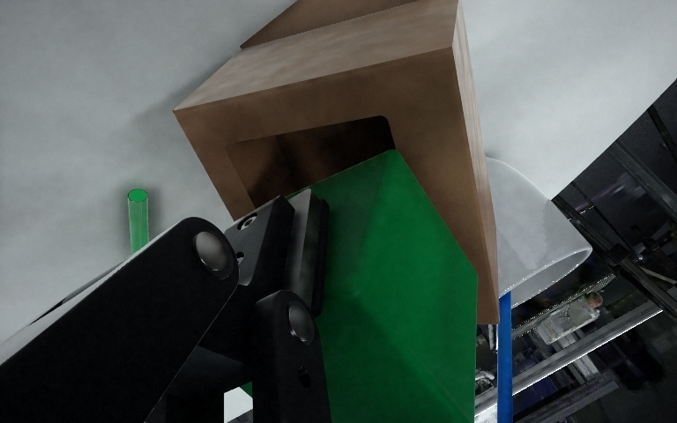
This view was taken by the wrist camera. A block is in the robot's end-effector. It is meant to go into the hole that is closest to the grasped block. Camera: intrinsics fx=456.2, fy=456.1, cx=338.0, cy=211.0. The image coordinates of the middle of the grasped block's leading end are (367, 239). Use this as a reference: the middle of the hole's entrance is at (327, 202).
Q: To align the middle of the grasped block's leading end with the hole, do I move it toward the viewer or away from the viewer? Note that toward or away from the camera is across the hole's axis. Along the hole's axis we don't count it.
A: Toward
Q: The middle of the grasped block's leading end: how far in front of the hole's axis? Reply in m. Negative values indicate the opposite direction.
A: -0.005
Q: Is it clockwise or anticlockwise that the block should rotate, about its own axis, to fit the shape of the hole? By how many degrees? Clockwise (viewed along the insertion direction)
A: Clockwise, 17°
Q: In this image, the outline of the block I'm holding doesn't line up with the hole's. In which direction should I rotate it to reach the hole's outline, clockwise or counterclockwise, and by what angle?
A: Clockwise, 17°.
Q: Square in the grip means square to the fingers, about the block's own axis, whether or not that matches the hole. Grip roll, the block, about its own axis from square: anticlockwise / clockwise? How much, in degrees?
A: Anticlockwise, 1°
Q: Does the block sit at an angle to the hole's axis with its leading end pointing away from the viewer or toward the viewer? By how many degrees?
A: 0°
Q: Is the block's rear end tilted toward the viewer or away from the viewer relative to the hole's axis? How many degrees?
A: 0°
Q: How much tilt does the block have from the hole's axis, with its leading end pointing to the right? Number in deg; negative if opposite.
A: 0
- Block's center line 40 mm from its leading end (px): (334, 349)
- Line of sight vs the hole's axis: 41°
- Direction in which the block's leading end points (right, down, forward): [0.24, -0.62, 0.75]
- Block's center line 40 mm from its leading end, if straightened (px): (336, 349)
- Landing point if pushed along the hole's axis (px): (370, 229)
